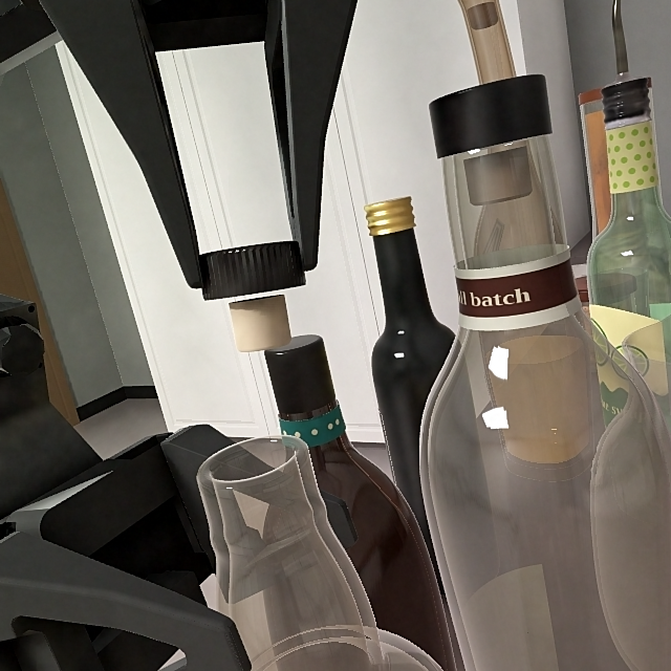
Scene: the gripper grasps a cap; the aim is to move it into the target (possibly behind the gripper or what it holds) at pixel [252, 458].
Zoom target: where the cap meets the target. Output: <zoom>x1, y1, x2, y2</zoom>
<zoom>50, 180, 440, 570</zoom>
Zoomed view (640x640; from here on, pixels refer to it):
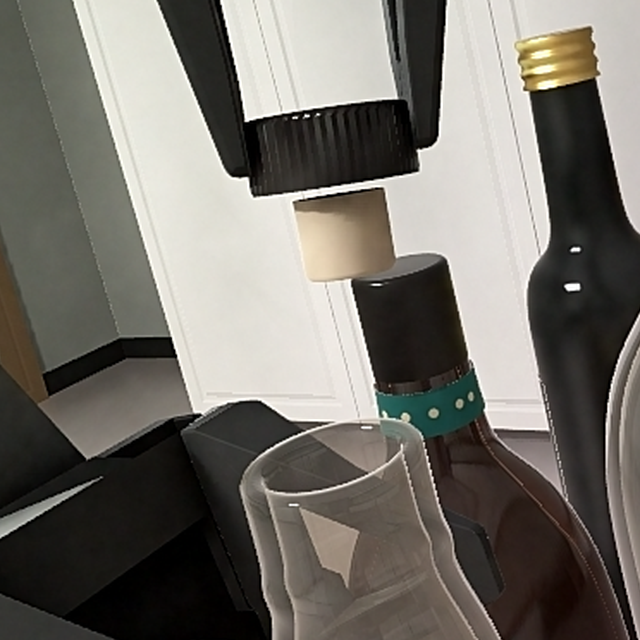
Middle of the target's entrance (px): (331, 457)
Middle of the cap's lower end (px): (351, 273)
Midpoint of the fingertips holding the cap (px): (333, 162)
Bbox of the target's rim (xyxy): [261, 425, 400, 492]
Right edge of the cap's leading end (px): (396, 266)
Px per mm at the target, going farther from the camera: 2.4
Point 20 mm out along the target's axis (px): (300, 340)
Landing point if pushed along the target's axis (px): (386, 414)
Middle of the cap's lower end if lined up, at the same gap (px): (291, 306)

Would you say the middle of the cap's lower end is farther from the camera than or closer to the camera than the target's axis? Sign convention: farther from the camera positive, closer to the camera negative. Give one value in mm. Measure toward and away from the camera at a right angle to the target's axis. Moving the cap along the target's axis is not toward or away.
12.0

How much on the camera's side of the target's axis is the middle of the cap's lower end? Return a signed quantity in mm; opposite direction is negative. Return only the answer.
-12.0

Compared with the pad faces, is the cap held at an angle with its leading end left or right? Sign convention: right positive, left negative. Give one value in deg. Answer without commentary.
0

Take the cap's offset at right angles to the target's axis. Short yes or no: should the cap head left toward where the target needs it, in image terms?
Yes

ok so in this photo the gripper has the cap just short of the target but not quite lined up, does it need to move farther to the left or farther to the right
farther to the left

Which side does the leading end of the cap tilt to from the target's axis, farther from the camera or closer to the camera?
Closer

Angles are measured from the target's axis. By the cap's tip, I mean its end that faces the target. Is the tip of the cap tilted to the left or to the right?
The tip is tilted to the left.

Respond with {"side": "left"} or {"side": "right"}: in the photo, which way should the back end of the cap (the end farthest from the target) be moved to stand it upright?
{"side": "left"}
